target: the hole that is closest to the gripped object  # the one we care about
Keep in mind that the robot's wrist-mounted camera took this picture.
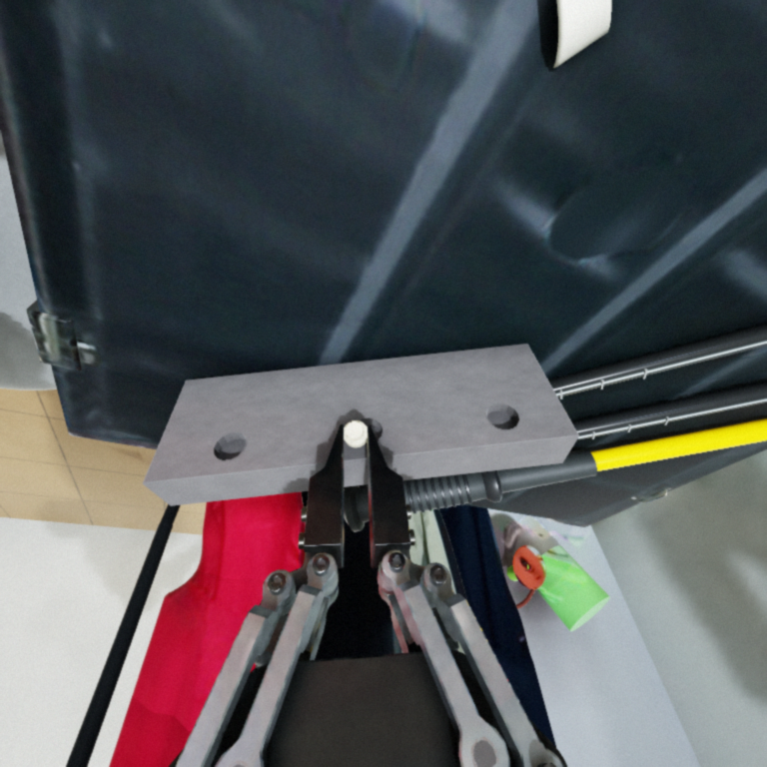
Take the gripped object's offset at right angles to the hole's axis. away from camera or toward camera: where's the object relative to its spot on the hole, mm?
toward camera, 5 mm
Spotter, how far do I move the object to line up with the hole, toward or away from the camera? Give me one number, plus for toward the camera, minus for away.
-5 mm
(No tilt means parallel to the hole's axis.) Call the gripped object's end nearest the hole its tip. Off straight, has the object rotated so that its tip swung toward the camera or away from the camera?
Away from the camera
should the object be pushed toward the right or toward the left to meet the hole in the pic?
toward the right
